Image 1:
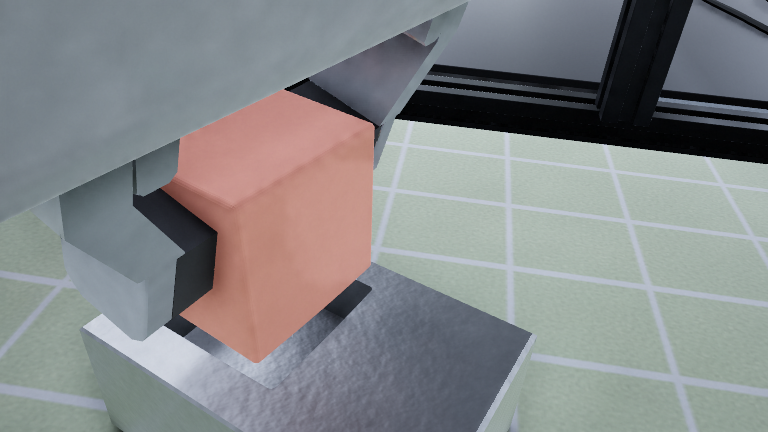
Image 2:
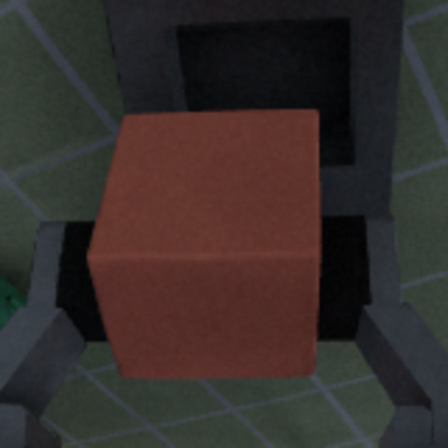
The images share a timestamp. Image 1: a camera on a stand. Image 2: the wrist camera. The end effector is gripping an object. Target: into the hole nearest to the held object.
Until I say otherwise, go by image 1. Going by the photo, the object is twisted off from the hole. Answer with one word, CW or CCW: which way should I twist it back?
CCW

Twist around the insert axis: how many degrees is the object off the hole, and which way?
2°, clockwise

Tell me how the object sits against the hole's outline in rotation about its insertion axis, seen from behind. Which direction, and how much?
Clockwise, 2 degrees

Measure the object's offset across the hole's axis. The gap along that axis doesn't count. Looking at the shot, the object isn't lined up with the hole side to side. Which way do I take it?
Right

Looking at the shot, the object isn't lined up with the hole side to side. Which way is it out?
Left

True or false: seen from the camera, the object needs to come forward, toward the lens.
False
